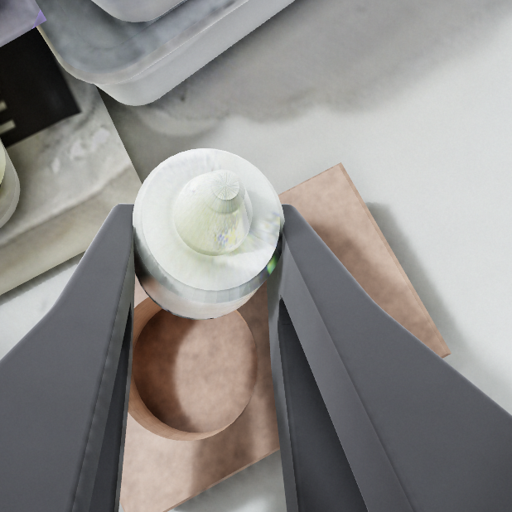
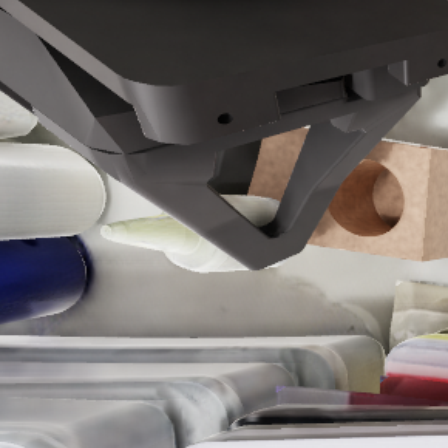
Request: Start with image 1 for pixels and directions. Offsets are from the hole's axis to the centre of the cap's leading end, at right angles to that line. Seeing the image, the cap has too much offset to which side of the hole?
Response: The right
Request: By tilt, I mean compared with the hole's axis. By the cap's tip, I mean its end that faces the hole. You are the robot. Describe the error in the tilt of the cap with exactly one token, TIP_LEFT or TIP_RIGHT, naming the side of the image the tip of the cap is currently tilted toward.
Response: TIP_LEFT
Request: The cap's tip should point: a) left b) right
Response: b
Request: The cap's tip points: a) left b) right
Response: a
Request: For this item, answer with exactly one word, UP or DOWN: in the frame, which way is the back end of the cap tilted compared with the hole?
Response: UP
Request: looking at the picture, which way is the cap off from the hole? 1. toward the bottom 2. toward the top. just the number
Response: 2
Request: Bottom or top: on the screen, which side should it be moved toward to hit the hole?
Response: bottom
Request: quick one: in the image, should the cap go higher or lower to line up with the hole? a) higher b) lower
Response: b
